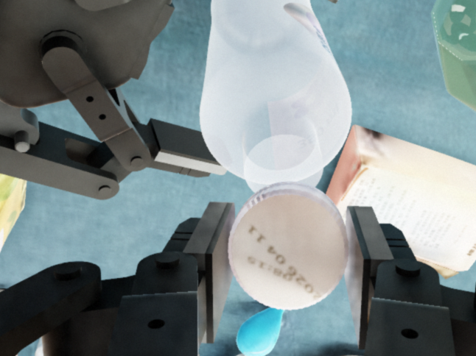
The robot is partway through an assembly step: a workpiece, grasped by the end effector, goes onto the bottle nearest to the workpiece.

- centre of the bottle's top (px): (283,169)
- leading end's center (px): (289,237)
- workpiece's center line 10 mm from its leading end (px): (289,243)
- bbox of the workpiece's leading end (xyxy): [234, 181, 345, 293]
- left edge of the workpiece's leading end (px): (234,246)
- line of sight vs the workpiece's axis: 10°
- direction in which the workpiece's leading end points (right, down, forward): [0.03, 0.01, 1.00]
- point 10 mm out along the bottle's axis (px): (287,187)
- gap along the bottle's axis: 0.0186 m
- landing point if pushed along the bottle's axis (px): (283,200)
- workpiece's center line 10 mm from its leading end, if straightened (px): (293,260)

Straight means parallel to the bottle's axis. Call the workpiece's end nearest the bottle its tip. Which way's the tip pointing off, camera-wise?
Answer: Away from the camera.

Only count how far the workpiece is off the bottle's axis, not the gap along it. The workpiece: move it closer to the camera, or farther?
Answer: Closer

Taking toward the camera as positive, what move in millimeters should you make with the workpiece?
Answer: 11.7 mm

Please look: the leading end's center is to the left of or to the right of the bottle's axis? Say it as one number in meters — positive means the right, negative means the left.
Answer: -0.0017

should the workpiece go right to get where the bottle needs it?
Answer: yes
